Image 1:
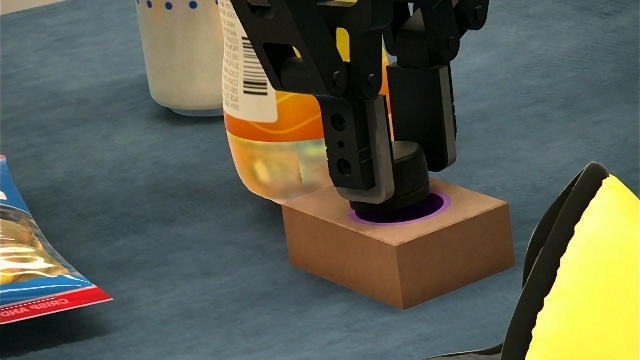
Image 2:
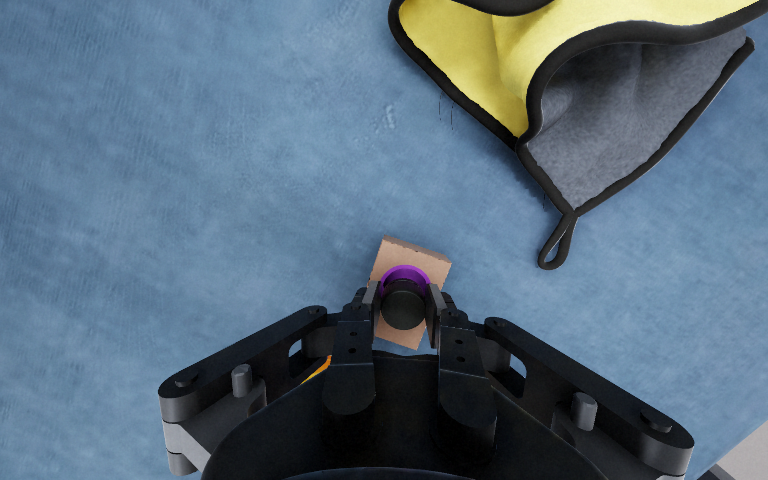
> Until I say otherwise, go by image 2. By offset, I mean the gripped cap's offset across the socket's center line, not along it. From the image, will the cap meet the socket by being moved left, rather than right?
No
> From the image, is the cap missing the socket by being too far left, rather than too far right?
Yes
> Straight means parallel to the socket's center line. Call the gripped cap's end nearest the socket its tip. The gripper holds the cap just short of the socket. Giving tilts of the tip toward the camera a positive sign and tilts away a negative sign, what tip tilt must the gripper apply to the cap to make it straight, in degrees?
-5°
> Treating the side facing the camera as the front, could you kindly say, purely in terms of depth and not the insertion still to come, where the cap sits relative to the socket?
Behind it
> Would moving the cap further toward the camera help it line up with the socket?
Yes
